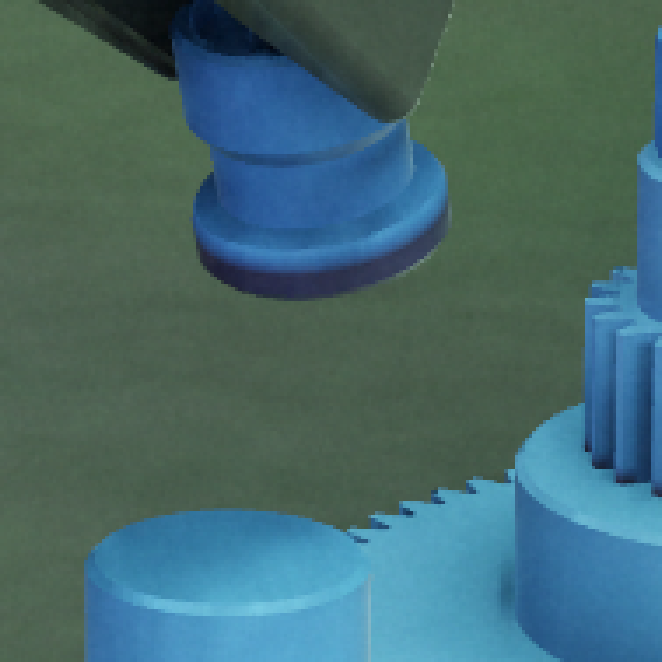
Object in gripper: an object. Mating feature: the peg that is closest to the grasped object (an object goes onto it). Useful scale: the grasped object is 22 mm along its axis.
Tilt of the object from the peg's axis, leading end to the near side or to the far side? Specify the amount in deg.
10° to the far side
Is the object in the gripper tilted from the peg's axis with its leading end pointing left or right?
Right
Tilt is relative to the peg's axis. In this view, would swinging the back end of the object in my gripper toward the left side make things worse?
Yes
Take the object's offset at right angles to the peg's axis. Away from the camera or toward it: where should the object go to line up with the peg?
Toward it
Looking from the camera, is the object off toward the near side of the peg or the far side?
Far side
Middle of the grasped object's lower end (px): (325, 239)
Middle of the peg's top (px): (228, 556)
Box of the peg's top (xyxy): [85, 506, 371, 608]
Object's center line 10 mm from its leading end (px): (299, 83)
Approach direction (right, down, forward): [0.02, 0.95, 0.31]
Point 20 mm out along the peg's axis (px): (227, 217)
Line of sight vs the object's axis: 61°
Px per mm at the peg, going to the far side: 6.4
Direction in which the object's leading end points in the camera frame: [0.18, 0.87, 0.46]
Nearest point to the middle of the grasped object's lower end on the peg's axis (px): (227, 279)
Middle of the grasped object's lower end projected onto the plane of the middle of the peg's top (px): (325, 514)
